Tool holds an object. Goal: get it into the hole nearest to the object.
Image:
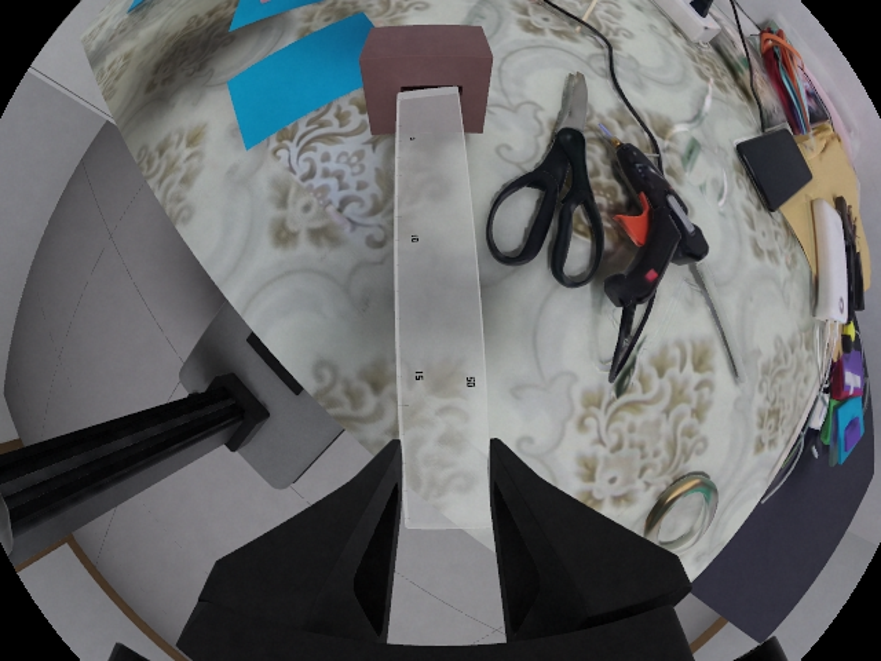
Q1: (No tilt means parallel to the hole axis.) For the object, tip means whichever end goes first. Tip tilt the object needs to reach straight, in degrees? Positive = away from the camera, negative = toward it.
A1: +8°

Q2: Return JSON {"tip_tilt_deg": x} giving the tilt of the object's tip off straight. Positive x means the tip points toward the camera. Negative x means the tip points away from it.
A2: {"tip_tilt_deg": 8}

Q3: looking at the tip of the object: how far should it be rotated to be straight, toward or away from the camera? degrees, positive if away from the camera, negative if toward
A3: +8°

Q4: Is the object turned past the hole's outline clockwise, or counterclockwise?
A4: counterclockwise

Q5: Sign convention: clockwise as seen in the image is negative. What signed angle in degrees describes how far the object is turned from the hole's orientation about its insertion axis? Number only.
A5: 7

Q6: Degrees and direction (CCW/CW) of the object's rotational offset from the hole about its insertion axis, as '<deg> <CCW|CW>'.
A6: 7 CCW

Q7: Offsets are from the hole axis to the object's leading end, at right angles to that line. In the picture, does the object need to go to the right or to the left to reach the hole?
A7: It needs to go to the right.

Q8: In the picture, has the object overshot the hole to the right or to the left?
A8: It has overshot to the left.

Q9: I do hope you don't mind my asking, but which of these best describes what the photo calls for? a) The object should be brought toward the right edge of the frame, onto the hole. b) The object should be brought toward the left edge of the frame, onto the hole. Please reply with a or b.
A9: a

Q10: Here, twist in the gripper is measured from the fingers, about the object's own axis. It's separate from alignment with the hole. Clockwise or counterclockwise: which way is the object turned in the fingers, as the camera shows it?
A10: counterclockwise

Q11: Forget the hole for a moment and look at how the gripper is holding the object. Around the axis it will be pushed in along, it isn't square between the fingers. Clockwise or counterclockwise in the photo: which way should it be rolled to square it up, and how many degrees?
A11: clockwise, 5 degrees

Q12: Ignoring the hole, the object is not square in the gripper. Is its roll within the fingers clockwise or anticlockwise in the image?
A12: Anticlockwise
